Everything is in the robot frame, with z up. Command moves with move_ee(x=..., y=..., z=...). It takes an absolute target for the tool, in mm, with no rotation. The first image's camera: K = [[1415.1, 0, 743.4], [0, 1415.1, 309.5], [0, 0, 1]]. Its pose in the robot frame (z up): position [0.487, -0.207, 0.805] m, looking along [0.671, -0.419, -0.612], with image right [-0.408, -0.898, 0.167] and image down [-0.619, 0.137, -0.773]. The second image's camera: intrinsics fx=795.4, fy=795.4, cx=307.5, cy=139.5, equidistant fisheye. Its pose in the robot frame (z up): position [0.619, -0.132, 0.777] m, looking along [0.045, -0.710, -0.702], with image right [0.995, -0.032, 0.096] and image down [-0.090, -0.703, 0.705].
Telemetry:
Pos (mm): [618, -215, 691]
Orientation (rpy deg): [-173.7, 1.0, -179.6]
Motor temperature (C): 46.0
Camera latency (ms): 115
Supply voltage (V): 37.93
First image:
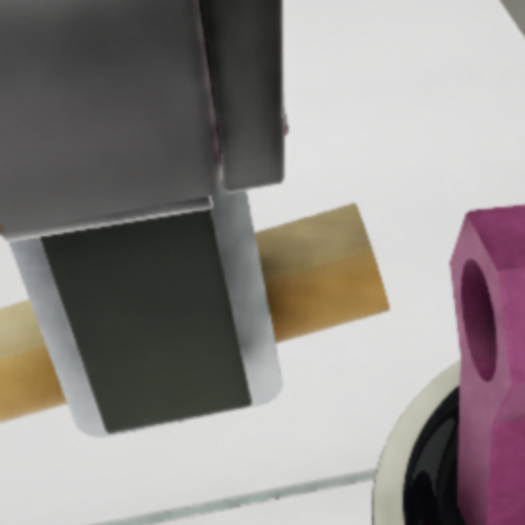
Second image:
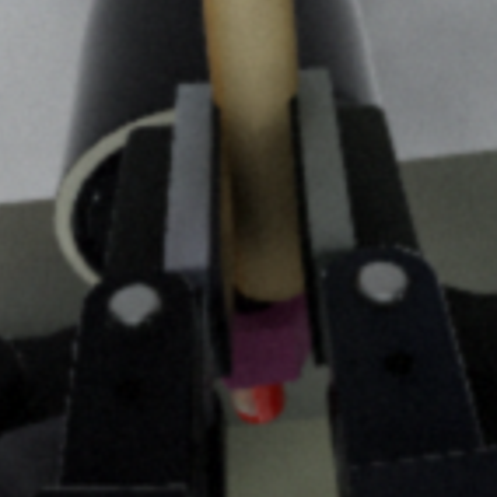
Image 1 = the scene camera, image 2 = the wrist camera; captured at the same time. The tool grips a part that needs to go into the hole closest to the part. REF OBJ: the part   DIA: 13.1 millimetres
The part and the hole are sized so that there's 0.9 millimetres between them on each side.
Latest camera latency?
115 ms
